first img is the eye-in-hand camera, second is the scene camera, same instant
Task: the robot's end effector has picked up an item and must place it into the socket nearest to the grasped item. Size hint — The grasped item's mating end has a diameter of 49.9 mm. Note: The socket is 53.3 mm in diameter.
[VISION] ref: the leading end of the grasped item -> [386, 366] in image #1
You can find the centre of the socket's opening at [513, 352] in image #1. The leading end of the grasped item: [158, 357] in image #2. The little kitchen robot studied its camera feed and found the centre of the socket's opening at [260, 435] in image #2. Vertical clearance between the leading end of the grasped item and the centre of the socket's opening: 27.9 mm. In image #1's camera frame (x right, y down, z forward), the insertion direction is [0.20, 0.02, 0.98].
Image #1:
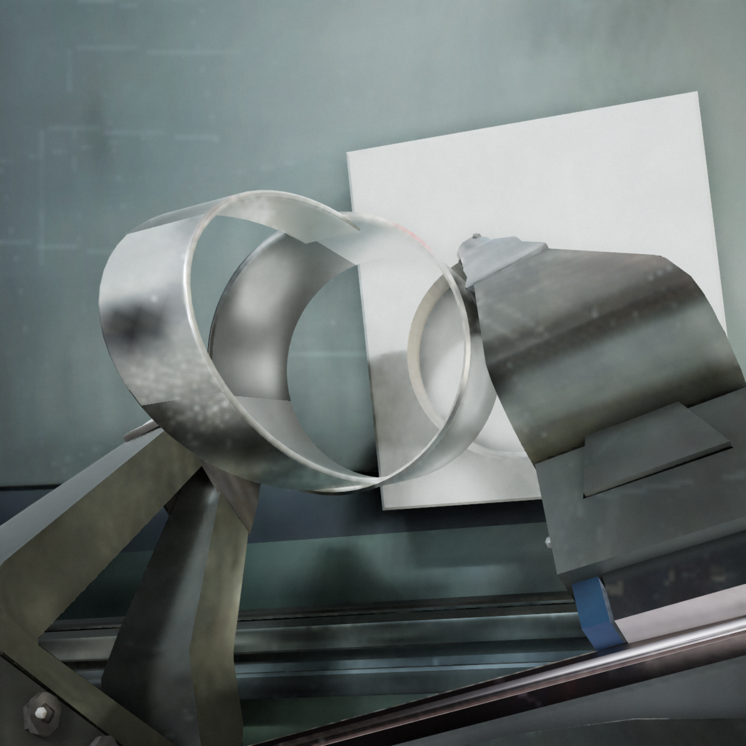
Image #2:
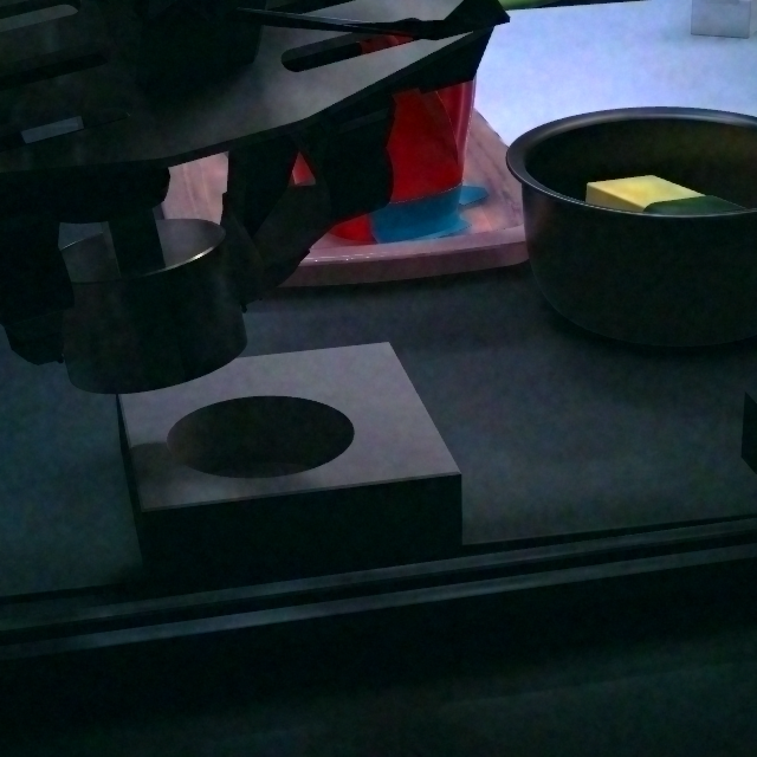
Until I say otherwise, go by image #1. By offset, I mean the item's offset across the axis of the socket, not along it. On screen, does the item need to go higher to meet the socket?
Yes

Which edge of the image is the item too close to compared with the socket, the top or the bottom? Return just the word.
bottom

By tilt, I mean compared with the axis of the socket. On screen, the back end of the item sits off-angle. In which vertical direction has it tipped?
Up

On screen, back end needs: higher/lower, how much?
Lower, 3°

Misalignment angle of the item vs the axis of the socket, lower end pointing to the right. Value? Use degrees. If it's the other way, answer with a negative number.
+8

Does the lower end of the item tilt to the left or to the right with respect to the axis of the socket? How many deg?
8° right

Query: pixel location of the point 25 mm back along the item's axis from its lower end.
[343, 355]

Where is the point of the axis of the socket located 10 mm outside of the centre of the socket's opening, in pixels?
[512, 350]

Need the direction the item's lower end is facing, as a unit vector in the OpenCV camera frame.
[0.34, 0.08, 0.94]

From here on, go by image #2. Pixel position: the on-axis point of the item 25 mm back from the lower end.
[138, 272]

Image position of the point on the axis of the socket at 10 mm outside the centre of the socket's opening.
[258, 403]

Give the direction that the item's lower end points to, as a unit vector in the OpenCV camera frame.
[0.17, 0.91, 0.37]

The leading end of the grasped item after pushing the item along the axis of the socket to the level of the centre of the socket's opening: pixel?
[165, 447]

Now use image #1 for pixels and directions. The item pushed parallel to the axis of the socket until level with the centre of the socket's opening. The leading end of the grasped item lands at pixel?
[406, 369]

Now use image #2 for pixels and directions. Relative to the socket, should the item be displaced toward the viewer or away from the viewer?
Away from the viewer
